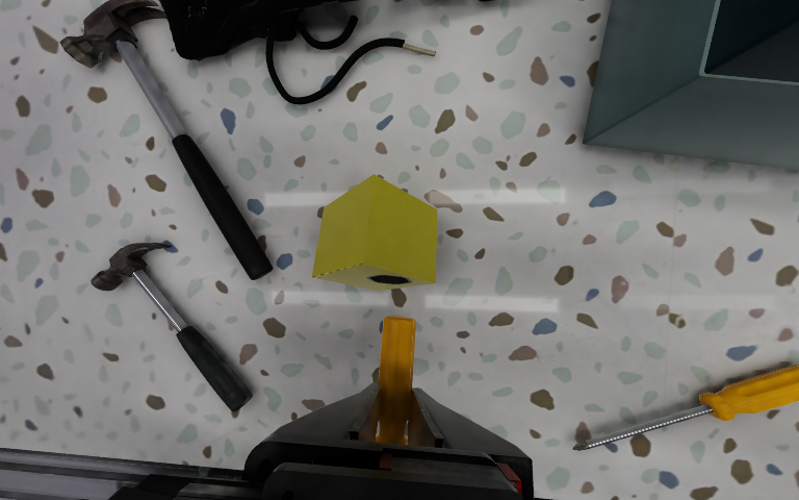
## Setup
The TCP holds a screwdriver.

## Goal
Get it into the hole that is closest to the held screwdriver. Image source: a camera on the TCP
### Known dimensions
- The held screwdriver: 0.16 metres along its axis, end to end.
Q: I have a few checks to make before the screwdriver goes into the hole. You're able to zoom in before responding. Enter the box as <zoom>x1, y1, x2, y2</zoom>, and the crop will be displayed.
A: <zoom>270, 210, 560, 500</zoom>
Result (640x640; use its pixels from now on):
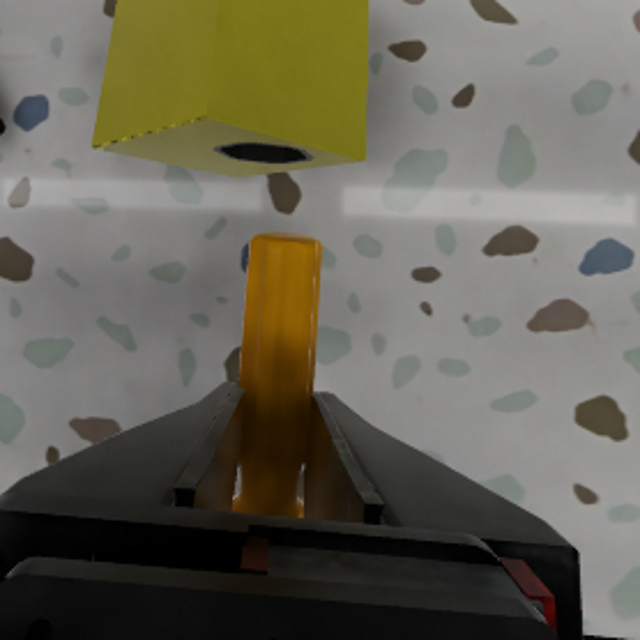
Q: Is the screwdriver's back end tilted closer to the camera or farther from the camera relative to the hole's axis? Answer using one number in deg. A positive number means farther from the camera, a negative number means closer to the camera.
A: +11
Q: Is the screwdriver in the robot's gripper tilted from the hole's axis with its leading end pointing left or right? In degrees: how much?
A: 0°
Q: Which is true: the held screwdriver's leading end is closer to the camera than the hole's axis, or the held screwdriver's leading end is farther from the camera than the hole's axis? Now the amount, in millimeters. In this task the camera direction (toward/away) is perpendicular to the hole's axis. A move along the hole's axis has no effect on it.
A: Unclear from this view: somewhere between 3 mm closer and 10 mm farther. A closer look or another angle would help.
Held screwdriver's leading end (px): (286, 234)
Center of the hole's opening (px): (263, 153)
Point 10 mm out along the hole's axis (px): (260, 193)
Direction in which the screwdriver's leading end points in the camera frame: [0.07, -0.99, 0.14]
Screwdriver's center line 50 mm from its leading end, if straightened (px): (272, 469)
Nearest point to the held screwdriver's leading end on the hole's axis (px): (257, 231)
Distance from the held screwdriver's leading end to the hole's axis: 8 mm
